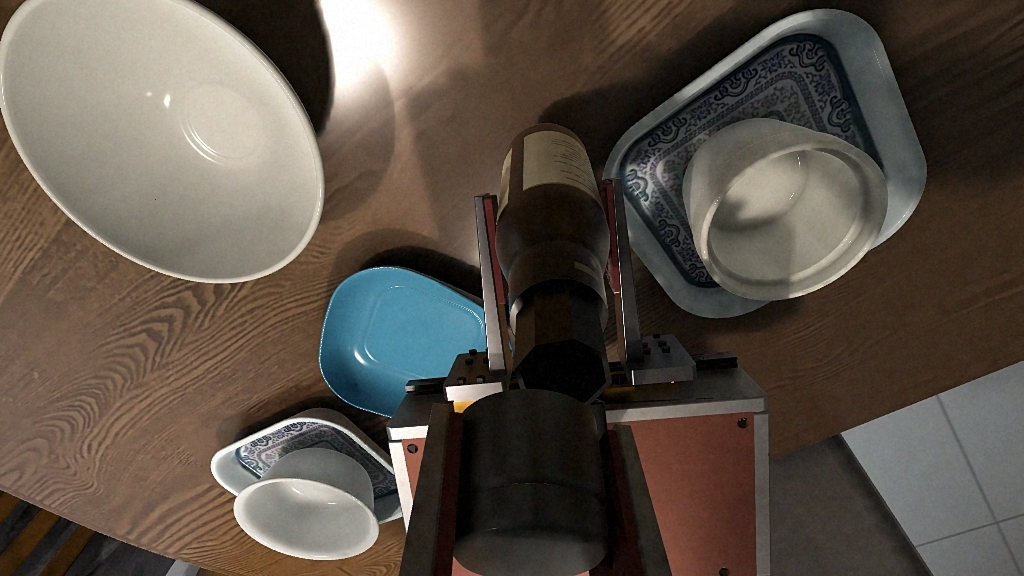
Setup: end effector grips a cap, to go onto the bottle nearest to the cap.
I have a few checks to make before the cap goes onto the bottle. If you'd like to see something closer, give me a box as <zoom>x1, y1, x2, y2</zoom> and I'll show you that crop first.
<zoom>320, 206, 690, 576</zoom>
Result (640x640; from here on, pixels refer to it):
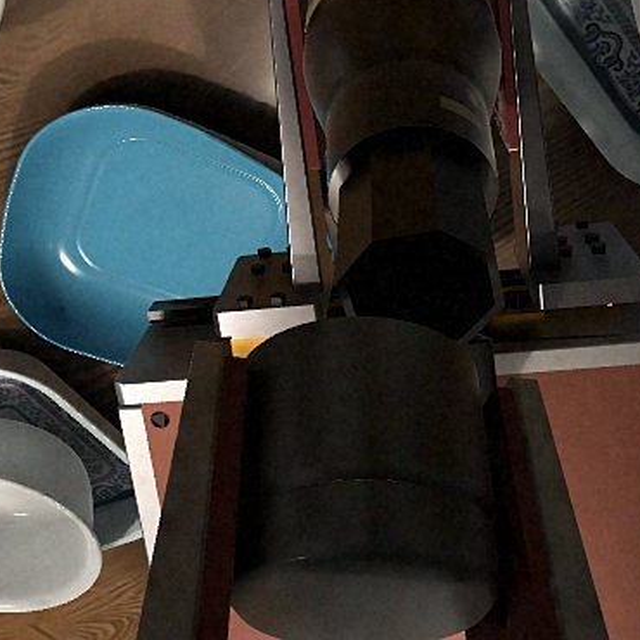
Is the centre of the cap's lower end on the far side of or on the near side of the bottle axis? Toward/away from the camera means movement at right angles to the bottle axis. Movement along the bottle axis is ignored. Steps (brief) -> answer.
Leading end at (357, 385), bottle at (421, 294)
Gap along the axis ≈ 19.5 mm
Pushed straight on, it lands at (357, 282)
Its miss has a component of 15.0 px to the near side
Scale that way ≈ 4.91 px/mm
Offset = 15.0 / 4.91 = 3.1 mm
So: Near side
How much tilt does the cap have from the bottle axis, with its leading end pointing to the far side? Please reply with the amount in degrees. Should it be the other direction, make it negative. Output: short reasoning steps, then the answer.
If it were straight, the cap would be seen about 50° from end-on
It's seen about 60° from end-on
Its rear end leans 60 - 50 = 10° to the far side, so its leading end points to the near side
So: -10
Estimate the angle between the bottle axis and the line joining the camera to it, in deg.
44°
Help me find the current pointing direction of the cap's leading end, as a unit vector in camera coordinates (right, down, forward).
[0.00, -0.70, 0.72]
